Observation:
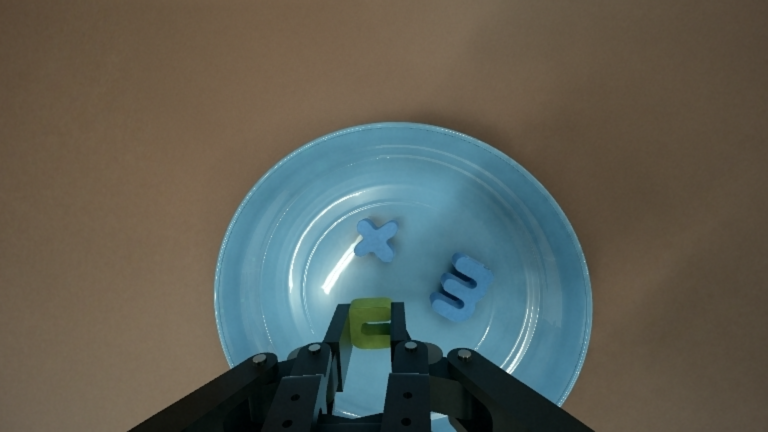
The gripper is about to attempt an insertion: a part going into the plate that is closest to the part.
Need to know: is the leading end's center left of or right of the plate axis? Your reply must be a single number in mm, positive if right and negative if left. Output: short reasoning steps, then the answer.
Leading end at (372, 317), plate at (391, 317)
Gap along the axis ≈ 2.5 mm
Pushed straight in, it lands at (373, 315)
Its miss has a component of 18.4 px left
Scale that way ≈ 1.9 px/mm
Offset = 18.4 / 1.9 = 9.7 mm
=> -9.7

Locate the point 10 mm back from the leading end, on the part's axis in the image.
(371, 326)

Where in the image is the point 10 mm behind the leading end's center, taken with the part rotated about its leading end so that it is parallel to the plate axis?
(369, 326)
